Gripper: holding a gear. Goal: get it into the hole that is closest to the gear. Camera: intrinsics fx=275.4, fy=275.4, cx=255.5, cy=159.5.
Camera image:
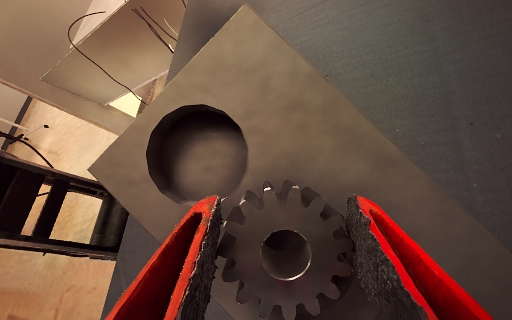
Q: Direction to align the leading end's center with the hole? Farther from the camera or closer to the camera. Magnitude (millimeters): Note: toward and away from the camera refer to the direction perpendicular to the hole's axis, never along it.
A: 18.1 mm farther
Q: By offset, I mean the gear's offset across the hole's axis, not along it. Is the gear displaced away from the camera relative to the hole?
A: No
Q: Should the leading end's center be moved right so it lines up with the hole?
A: Yes
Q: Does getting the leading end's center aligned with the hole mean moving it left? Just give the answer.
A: No
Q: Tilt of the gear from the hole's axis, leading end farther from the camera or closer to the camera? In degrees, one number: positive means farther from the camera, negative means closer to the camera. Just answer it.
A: -1.6
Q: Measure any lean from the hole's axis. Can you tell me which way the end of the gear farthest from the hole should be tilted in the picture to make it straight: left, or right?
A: Left
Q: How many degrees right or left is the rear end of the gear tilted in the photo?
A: 1.6° right.
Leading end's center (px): (280, 232)
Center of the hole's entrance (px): (302, 261)
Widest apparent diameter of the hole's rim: 107 px
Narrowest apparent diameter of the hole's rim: 104 px
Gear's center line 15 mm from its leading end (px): (283, 244)
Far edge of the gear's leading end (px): (292, 283)
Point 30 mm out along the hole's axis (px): (312, 293)
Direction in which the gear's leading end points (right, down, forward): [0.02, -0.01, 1.00]
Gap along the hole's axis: 13.3 mm
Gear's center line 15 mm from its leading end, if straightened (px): (281, 243)
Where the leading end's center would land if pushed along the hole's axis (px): (279, 224)
